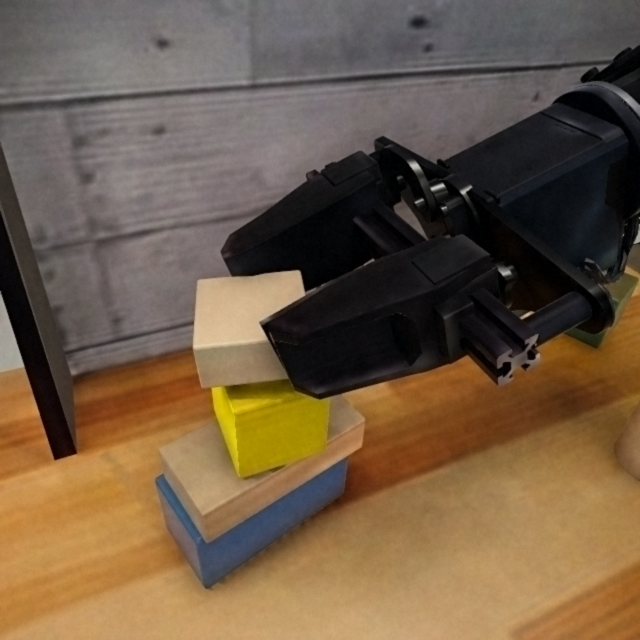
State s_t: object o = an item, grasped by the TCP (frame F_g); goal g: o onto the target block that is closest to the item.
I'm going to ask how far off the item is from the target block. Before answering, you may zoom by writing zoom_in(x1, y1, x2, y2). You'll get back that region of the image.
zoom_in(190, 280, 440, 530)
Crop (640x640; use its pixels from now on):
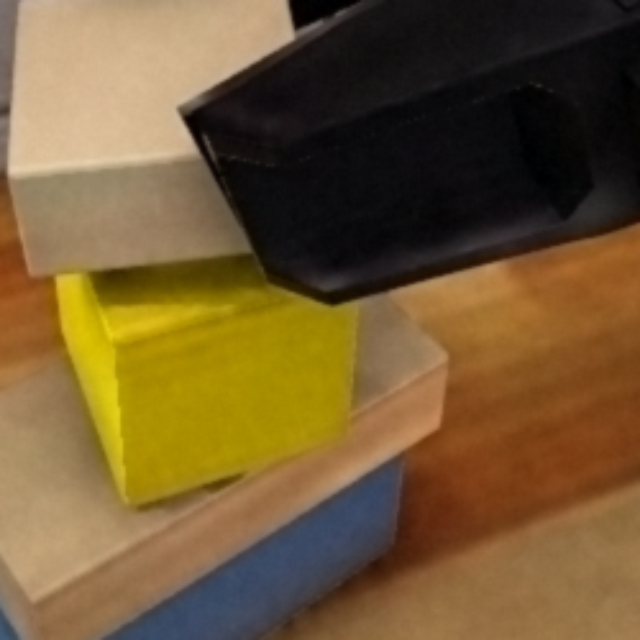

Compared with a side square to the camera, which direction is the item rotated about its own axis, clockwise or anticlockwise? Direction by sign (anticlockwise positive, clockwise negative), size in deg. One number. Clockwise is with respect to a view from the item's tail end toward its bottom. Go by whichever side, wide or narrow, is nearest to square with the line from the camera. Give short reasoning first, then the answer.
Across its bottom, its midline runs from (33, 183) to (303, 154)
Square to the camera, that would run from (33, 186) to (303, 151)
So it's rolled about 2° clockwise
Answer: -2

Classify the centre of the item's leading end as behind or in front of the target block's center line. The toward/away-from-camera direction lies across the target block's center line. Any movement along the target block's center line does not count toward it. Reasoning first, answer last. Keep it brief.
Bottom at (169, 168), target block at (195, 211)
Gap along the axis ≈ 5.5 mm
Pushed straight on, it lands at (171, 206)
Its miss has a component of 6.2 px away from the viewer
Scale that way ≈ 6.15 px/mm
Offset = 6.2 / 6.15 = 1.0 mm
Answer: Behind

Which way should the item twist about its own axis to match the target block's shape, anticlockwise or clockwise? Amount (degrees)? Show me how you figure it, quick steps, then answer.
Across its bottom, its midline runs from (33, 183) to (303, 154)
Matched to the target block, that would run from (37, 206) to (295, 133)
So it's rolled about 15° clockwise
Answer: Anticlockwise, 15 degrees

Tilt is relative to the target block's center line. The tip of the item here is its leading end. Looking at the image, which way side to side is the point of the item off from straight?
Right

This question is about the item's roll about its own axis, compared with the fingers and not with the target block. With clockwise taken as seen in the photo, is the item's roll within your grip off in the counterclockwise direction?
No

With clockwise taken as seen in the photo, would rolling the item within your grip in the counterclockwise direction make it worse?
No
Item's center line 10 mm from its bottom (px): (160, 95)
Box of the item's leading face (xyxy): [28, 73, 322, 282]
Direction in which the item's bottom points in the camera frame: [0.02, 0.79, 0.62]
